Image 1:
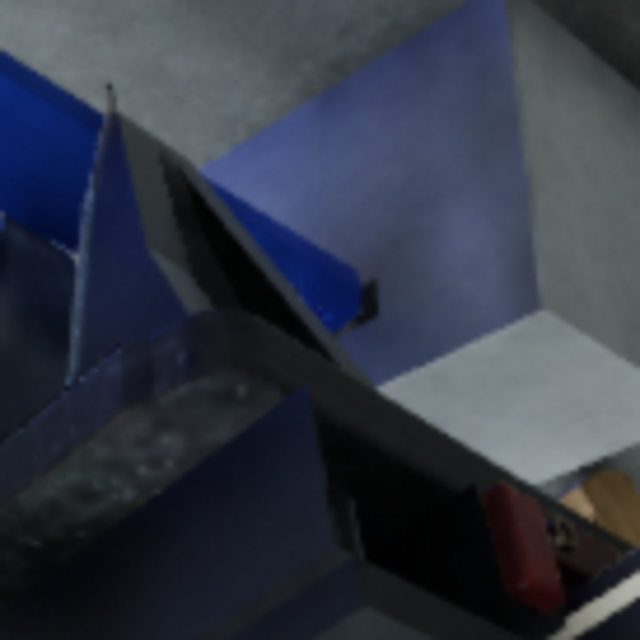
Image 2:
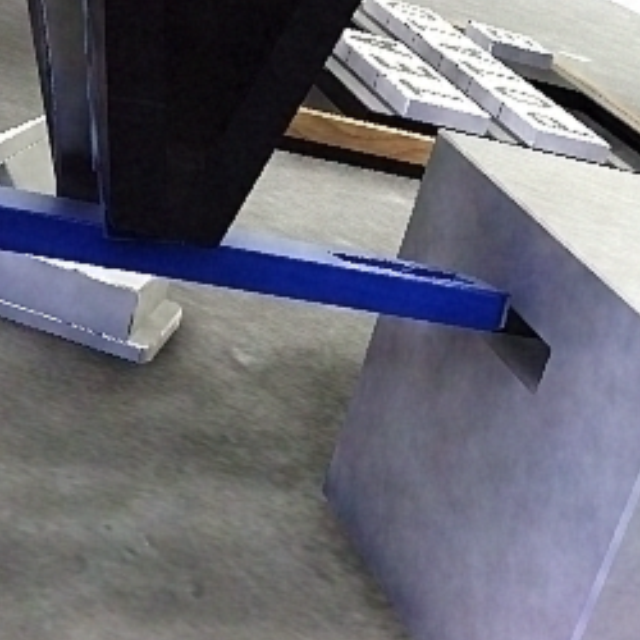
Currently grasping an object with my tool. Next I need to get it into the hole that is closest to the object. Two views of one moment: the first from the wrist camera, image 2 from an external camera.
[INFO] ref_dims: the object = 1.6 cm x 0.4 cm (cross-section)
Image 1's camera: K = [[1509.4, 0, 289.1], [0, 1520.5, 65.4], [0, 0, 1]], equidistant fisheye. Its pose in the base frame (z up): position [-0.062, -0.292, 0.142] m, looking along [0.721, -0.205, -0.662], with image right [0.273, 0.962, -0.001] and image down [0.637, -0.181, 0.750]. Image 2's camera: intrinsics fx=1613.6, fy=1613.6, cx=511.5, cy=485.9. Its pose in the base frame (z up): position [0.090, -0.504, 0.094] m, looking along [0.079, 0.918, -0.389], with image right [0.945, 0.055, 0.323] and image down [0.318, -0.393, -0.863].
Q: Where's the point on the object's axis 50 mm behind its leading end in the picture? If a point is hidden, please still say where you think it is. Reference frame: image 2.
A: (31, 222)
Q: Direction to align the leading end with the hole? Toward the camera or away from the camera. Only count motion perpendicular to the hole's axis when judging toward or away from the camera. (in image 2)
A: Toward
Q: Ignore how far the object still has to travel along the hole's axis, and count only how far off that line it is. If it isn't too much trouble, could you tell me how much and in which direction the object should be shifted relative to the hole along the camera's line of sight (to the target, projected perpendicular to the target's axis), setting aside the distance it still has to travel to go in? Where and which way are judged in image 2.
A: 1.7 mm toward the camera
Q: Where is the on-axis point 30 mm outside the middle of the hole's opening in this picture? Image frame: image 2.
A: (256, 296)
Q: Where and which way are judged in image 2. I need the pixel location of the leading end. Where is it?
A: (487, 302)
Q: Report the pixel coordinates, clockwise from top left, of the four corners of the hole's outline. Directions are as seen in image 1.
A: (277, 329), (376, 277), (378, 316), (277, 366)
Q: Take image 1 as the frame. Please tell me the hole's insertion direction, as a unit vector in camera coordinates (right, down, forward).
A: [0.70, 0.48, 0.54]
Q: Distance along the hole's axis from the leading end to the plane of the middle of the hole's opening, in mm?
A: 2.6 mm
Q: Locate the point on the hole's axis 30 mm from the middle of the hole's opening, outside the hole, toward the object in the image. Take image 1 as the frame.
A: (152, 225)
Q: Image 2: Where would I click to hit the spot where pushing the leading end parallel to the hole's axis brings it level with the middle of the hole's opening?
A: (507, 305)
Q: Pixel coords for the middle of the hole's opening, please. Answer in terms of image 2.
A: (510, 337)
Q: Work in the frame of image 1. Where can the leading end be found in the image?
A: (328, 324)
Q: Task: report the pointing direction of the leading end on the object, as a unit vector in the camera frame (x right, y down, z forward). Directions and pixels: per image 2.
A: [0.86, 0.10, 0.50]
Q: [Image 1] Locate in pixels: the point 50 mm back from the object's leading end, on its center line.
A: (16, 143)
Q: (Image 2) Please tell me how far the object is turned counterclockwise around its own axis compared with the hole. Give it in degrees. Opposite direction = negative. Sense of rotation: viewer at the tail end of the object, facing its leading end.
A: +12.1
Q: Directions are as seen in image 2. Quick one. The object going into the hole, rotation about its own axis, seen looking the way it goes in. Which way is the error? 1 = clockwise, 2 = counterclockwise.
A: 2
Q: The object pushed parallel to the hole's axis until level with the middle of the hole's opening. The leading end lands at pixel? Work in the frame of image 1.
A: (342, 332)
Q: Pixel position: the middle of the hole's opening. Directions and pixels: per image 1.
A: (326, 322)
